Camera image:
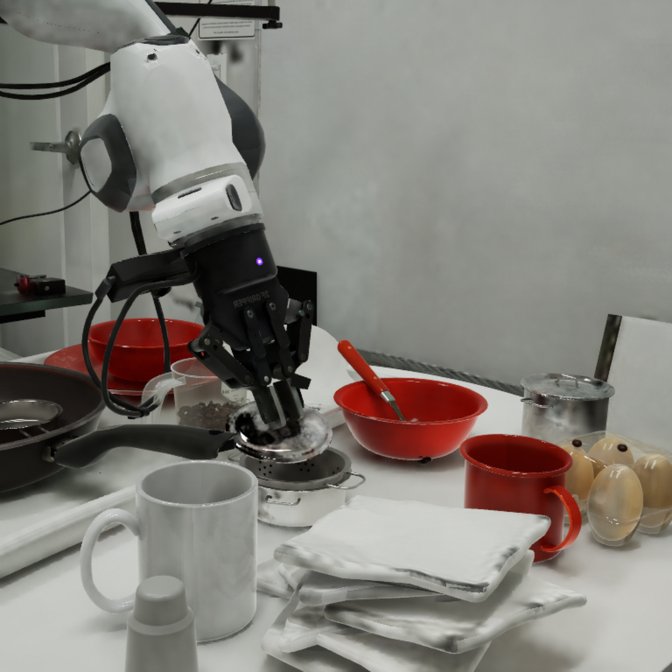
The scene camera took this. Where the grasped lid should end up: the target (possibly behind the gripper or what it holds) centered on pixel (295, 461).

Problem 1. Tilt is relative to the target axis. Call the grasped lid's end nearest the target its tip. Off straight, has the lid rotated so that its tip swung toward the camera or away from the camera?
Away from the camera

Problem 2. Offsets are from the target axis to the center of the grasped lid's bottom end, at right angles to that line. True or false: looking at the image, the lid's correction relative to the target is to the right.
True

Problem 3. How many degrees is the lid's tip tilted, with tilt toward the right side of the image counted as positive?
-3.8°

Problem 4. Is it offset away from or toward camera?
Away

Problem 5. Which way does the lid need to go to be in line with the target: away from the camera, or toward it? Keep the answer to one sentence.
It needs to go toward the camera.

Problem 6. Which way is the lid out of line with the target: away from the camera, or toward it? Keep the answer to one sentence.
It is out of line away from the camera.
